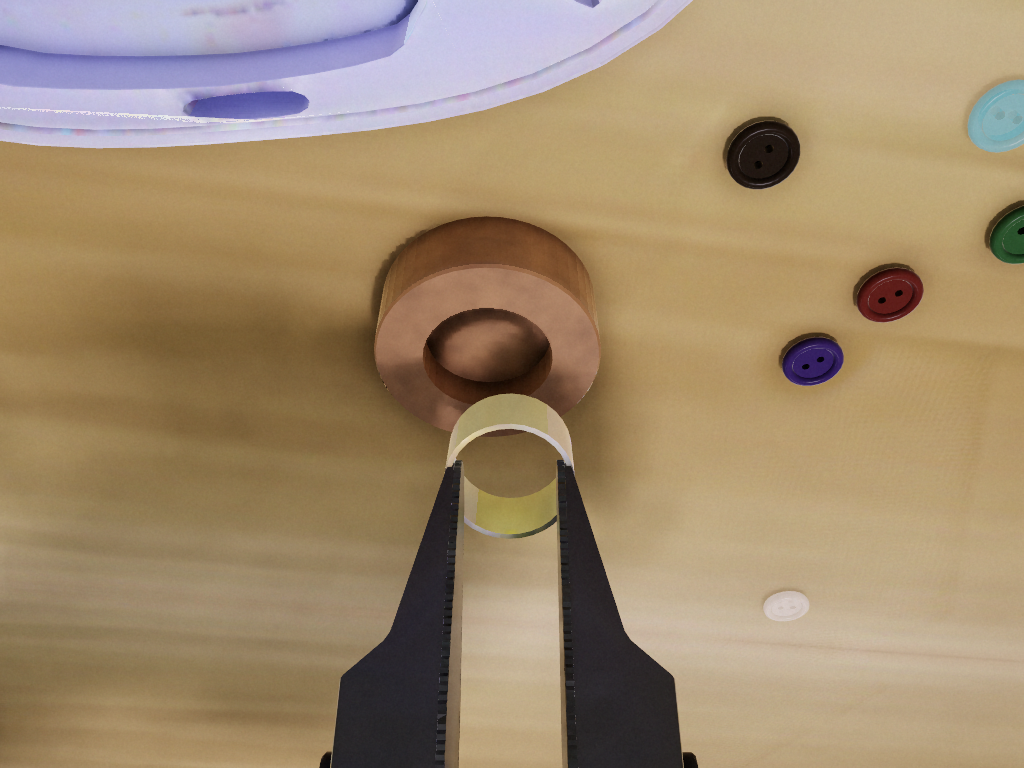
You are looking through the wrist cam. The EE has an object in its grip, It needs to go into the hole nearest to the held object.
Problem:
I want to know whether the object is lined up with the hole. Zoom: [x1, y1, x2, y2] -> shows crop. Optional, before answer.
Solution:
[280, 220, 650, 590]
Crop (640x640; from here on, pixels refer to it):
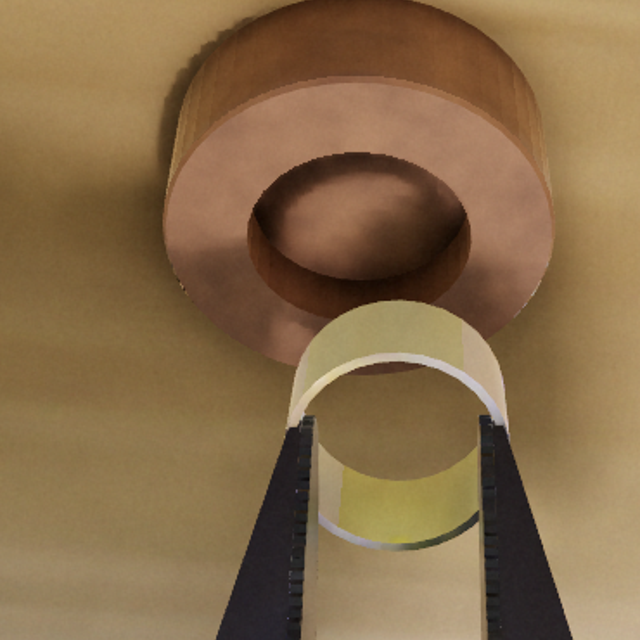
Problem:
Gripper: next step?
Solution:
Swing the object's tail end 19° away from the camera, pivoting on its leading end. Move the object 4 mm left and 4 mm toward the camera. Then push it straight in.
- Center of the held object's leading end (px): x=398, y=396
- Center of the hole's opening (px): x=359, y=241
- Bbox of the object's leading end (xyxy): [293, 300, 503, 487]
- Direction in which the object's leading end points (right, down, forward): [0.01, -0.39, 0.92]
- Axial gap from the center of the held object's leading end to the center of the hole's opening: 17 mm
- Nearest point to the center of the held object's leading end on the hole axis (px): x=356, y=364
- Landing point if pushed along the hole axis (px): x=397, y=273
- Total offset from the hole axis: 6 mm
